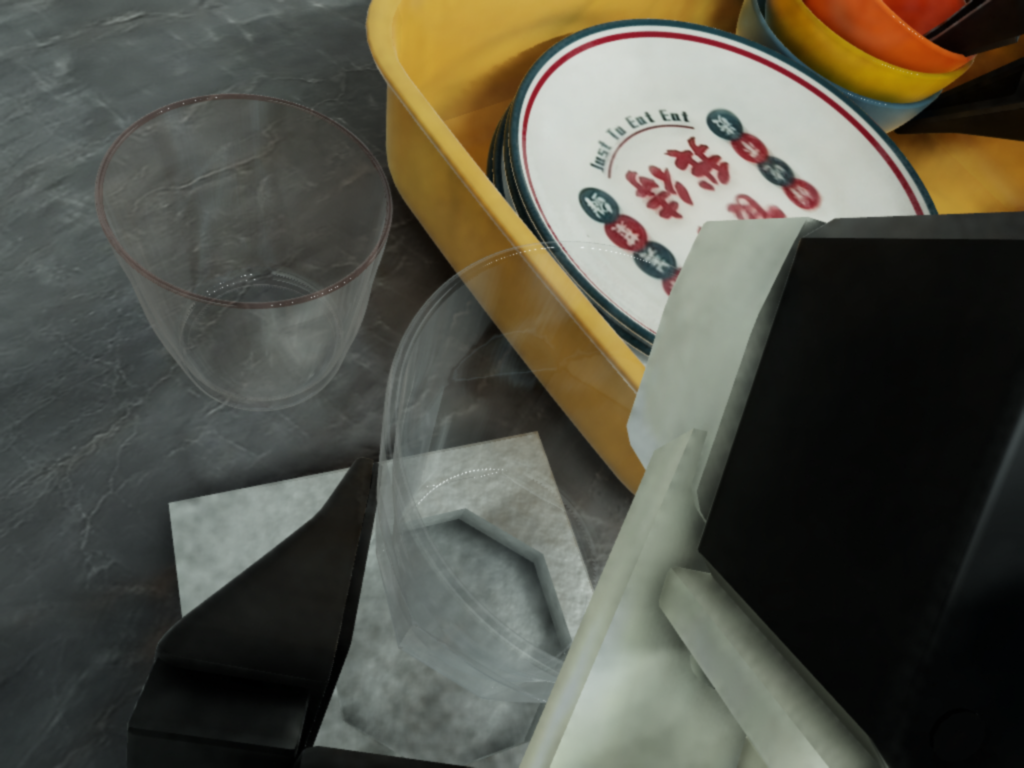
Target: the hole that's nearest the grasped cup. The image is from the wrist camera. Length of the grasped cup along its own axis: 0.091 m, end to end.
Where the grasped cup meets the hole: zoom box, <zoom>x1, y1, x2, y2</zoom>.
<zoom>170, 208, 730, 768</zoom>
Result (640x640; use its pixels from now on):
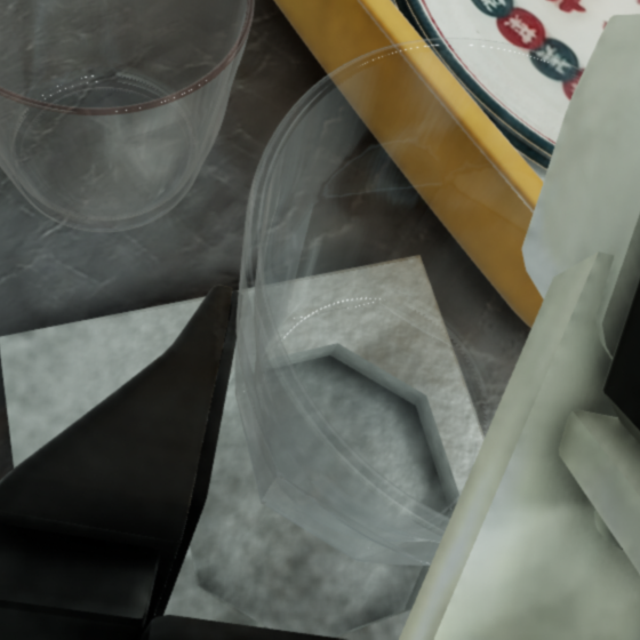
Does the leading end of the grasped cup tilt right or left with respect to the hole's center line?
Left
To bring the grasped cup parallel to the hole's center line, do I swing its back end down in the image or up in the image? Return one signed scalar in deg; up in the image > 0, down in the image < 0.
-1
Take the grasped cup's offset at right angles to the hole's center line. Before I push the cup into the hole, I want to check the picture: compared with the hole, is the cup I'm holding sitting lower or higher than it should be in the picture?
higher
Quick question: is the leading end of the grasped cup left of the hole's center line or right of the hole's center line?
Right
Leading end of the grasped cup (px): (365, 419)
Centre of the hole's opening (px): (322, 482)
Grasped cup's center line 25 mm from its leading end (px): (396, 388)
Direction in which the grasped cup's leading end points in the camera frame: [-0.29, 0.49, 0.82]
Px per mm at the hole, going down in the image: 4.3
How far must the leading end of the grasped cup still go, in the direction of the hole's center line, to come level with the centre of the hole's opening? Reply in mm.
Can't tell exactly from nearly end-on: roughly 0 to 22 mm. A look from the side would help.
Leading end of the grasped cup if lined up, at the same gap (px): (330, 473)
